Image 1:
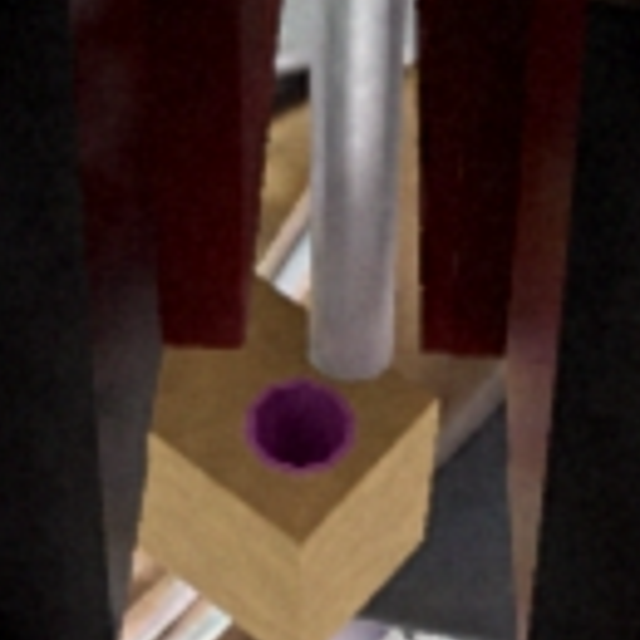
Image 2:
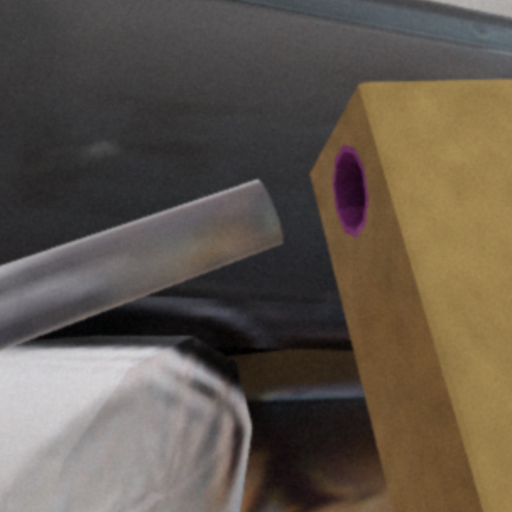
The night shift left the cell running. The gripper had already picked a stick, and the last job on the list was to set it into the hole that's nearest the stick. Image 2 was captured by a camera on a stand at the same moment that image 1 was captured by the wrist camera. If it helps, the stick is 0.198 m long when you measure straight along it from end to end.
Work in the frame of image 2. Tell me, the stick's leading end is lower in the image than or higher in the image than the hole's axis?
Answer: Lower
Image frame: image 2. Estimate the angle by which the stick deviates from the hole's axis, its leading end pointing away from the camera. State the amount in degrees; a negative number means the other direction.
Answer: -7
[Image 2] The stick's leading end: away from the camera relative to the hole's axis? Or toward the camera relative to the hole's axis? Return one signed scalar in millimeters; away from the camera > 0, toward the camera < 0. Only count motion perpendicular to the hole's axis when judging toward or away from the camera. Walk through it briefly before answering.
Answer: Image 2: leading end at [270, 211], hole at [349, 190]
Image 1: leading end at [350, 353], hole at [300, 425]
Let g be the gap along the axis, d the offset away from image 2's camera, and s the offset downward in image 2
s ≈ 1.2 mm
In image 2 it looks 8.1 mm out along the axis: 0.93 g + 0.37 d = 8.1
In image 1 it looks 4.2 mm across the axis (right is positive): 0.91 d - 0.42 s = 4.2
Solving: g = 6.7 mm, d = 5.2 mm
Answer: 5.2
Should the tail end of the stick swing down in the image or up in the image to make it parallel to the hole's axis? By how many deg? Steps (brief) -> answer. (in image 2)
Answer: Leading end at [270, 211]
10 mm back along its center line: [170, 247]
If it were straight, that would be at [167, 222]
The difference has a component of 24.9 px down in the image
At about 10.37 px/mm, that's 24.9 / 10.37 = 2.4 mm
Its tail end leans asin(2.4 / 10) = 14° that way, so its leading end points up in the image
Answer: 14 degrees up
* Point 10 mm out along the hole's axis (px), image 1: [300, 367]
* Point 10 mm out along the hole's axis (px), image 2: [251, 201]
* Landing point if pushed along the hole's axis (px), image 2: [332, 204]
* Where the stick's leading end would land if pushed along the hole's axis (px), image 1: [348, 392]
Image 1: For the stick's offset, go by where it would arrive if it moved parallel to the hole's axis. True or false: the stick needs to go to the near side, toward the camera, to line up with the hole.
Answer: True
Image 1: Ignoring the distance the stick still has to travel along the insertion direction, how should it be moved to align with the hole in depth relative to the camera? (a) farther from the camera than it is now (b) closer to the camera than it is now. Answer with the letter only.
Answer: b
